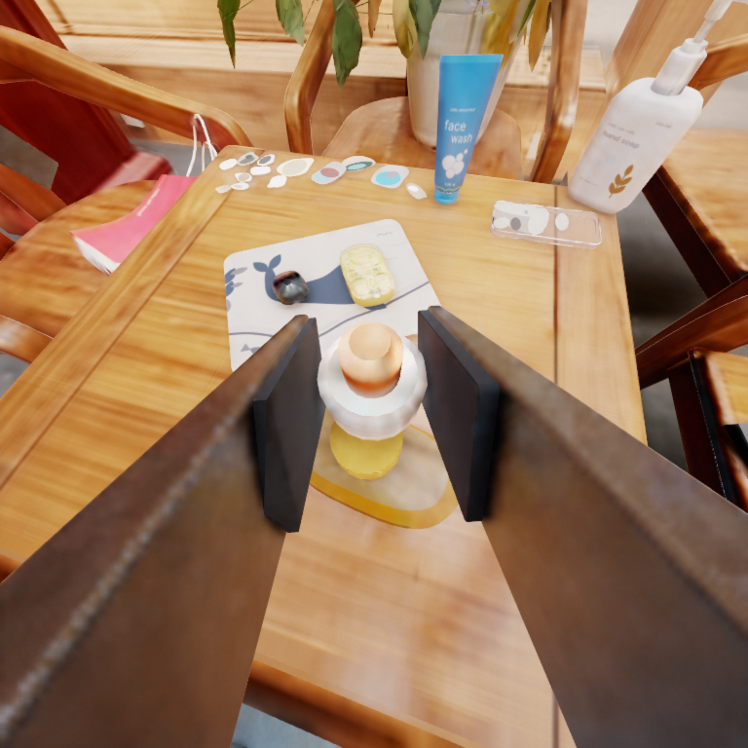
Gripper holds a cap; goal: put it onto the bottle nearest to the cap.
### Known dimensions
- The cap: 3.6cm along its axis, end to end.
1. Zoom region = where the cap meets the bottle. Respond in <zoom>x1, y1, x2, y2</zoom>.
<zoom>290, 280, 520, 510</zoom>
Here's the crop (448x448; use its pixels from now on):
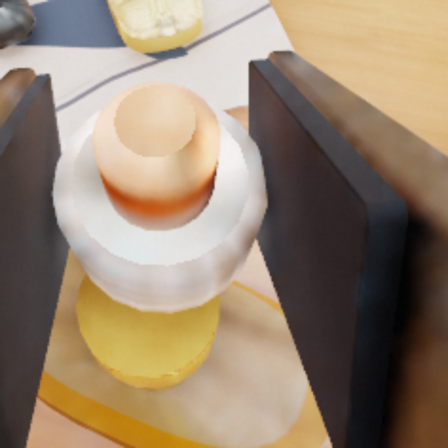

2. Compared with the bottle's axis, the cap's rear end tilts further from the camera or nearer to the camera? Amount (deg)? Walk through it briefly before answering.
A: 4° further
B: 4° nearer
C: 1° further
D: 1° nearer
Leading end at (163, 222)
30 mm back along its center line: (157, 144)
If it were straight, that would be at (153, 129)
The difference has a component of 14.8 px nearer to the camera
At about 6.89 px/mm, that's 14.8 / 6.89 = 2.1 mm
Its rear end leans asin(2.1 / 30) = 4° that way, so its leading end points further from the camera
Answer: B

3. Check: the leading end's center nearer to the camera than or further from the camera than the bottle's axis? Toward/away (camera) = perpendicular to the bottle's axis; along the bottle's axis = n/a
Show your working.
Leading end at (163, 222), bottle at (147, 302)
Gap along the axis ≈ 7.5 mm
Pushed straight on, it lands at (164, 238)
Its miss has a component of 61.1 px further from the camera
Scale that way ≈ 5.35 px/mm
Offset = 61.1 / 5.35 = 11.4 mm
Answer: further

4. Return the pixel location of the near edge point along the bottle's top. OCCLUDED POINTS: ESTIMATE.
(158, 377)

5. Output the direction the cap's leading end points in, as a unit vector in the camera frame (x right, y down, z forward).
[0.02, 0.38, 0.92]

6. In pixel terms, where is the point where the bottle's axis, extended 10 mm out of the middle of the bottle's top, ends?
(144, 286)
